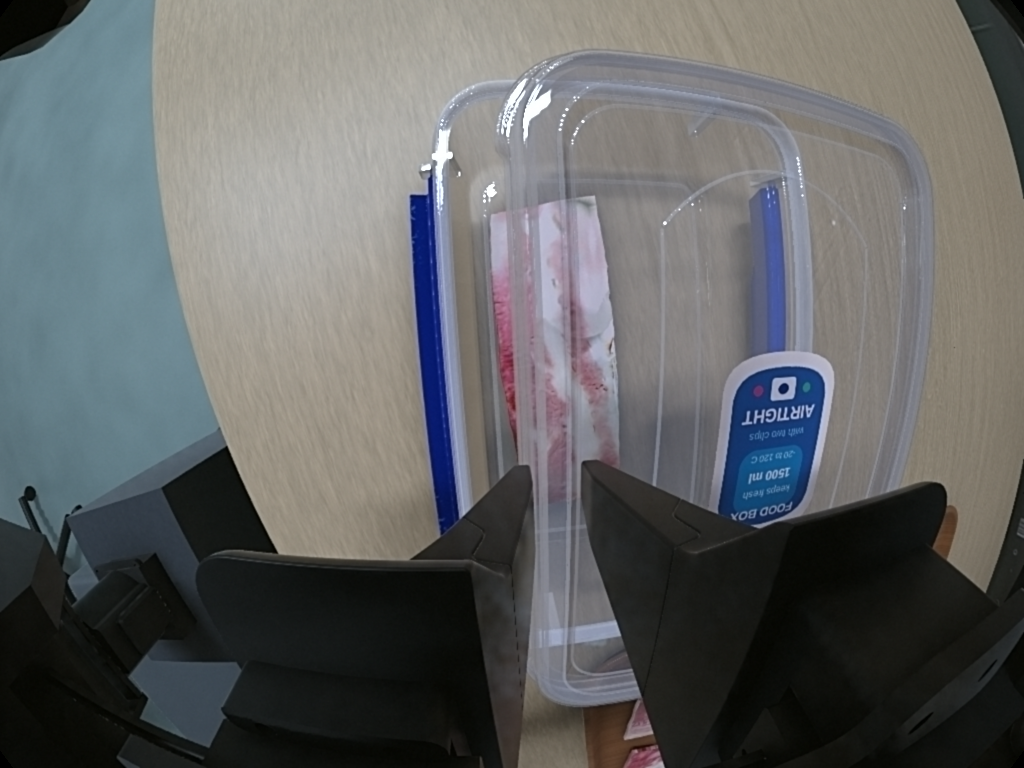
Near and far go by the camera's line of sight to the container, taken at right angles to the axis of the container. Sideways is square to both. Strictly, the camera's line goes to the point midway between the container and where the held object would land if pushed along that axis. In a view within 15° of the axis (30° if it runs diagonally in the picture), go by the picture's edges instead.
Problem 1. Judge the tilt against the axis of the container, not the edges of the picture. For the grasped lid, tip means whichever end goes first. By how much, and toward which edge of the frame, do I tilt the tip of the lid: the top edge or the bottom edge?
5° toward the bottom edge
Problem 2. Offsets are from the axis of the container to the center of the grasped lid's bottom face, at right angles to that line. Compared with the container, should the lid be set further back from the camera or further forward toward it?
Further forward
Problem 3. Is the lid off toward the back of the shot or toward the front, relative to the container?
Toward the back
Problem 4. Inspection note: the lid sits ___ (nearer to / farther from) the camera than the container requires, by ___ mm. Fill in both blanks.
Farther from, 25.0 mm
